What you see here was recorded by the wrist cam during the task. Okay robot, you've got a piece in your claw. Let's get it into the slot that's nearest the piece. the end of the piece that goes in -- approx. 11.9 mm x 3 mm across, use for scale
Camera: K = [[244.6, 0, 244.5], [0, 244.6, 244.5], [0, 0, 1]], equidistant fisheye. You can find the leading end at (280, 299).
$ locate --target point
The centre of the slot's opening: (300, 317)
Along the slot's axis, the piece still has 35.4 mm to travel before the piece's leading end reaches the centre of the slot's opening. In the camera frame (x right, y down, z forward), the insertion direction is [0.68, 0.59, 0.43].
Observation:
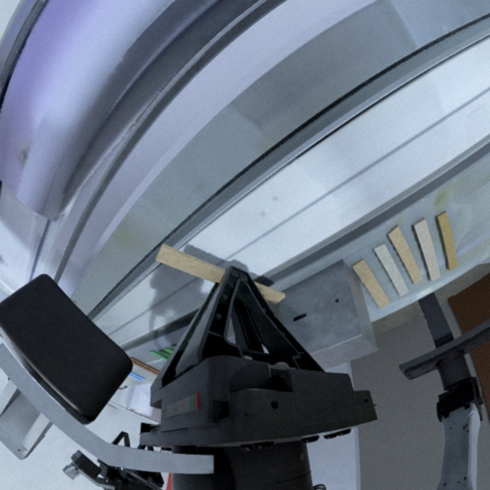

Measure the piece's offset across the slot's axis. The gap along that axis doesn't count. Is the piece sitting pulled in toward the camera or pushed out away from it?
Pulled in toward the camera, 8 mm.
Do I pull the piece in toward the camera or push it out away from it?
Push it out away from the camera, 8 mm.
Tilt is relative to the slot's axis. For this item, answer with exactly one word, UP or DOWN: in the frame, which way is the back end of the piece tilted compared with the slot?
DOWN
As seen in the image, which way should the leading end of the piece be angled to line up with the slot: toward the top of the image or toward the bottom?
bottom
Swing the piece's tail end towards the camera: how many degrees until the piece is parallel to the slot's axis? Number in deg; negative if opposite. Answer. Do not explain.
2
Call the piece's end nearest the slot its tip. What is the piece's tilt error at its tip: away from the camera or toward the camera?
The tip is off by 2° toward the camera.
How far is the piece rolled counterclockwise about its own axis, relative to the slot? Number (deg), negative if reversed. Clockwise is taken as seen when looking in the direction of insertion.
0
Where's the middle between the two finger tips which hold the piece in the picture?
(230, 279)
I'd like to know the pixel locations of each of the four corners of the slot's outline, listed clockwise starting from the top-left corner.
(293, 318), (306, 312), (306, 316), (293, 321)
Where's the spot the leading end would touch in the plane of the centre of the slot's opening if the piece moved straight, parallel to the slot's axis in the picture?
(306, 319)
